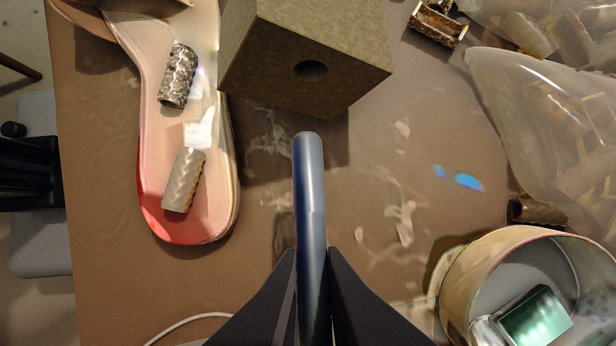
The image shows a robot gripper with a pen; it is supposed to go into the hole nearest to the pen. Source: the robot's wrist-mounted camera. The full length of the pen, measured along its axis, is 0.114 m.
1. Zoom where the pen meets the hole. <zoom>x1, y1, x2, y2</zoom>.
<zoom>160, 20, 430, 290</zoom>
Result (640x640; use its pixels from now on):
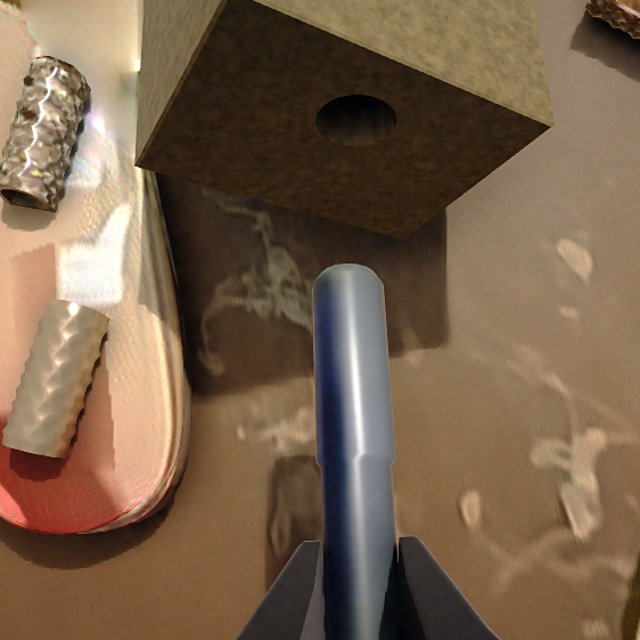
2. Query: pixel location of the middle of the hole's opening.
[356, 121]
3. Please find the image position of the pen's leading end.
[347, 275]
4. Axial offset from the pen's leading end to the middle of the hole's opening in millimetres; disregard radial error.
26.5 mm
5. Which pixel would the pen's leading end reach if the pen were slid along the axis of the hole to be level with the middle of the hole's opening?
[341, 152]
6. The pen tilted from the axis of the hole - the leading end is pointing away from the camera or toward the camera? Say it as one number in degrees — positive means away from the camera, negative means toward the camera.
1
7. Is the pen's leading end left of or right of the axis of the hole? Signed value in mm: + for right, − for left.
-3.2
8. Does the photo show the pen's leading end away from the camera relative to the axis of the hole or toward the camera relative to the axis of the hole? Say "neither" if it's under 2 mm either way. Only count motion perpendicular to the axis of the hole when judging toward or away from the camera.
Away
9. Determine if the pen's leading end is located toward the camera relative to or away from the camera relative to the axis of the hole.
Away
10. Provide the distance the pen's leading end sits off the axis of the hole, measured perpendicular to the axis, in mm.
9.5
